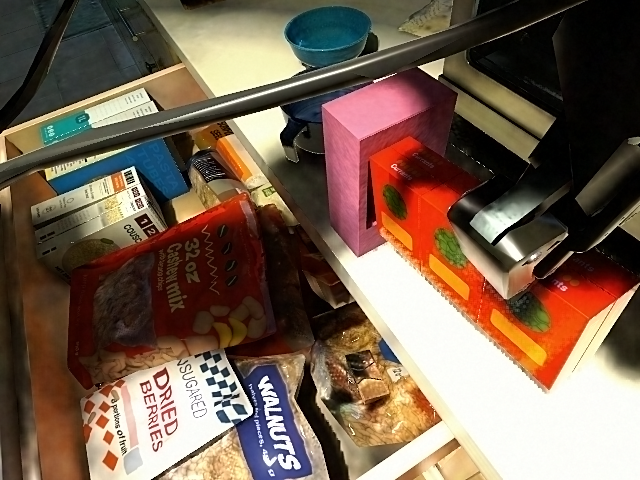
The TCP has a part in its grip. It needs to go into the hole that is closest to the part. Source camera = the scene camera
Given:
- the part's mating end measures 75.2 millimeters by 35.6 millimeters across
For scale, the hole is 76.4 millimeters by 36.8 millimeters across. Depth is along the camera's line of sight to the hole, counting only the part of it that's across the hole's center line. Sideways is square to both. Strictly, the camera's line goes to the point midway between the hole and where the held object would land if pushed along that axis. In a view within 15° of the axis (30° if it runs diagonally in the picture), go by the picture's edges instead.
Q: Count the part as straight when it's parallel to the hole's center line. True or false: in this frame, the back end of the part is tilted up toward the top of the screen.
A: True

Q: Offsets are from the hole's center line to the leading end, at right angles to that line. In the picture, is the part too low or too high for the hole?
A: It's too high in the picture.

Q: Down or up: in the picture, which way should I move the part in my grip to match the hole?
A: down

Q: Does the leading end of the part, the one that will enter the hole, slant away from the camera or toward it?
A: away

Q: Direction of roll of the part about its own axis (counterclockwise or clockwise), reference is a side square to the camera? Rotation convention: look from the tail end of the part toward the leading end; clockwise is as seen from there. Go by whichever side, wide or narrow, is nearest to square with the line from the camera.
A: clockwise

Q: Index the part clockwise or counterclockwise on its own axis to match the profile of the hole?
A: clockwise

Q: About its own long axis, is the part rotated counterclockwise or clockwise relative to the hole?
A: counterclockwise

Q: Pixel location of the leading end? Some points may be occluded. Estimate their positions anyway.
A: [392, 187]

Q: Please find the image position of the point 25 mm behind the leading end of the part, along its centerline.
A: [413, 203]

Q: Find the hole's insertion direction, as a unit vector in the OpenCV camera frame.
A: [-0.52, -0.66, 0.55]

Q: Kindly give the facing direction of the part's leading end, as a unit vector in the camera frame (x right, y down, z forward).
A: [-0.50, -0.57, 0.65]

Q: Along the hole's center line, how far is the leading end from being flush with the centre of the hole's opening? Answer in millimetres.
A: 5.2 mm

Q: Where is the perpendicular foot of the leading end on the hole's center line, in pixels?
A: [390, 193]

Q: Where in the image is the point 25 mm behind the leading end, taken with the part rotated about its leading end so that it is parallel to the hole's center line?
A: [413, 207]

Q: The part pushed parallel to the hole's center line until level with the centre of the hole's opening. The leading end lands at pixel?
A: [388, 183]
